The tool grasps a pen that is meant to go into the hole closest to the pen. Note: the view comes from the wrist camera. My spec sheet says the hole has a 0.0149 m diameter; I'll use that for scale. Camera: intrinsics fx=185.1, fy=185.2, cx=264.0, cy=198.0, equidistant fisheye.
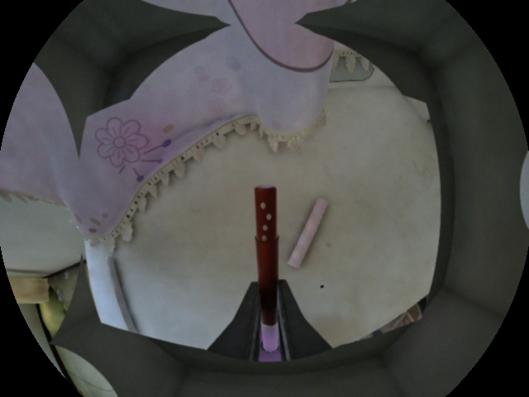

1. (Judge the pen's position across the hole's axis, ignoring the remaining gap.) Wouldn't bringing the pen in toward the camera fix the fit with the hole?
No
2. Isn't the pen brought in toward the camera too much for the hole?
Yes
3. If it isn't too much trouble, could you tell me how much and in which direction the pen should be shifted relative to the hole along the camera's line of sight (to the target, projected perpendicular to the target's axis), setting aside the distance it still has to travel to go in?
2 mm away from the camera
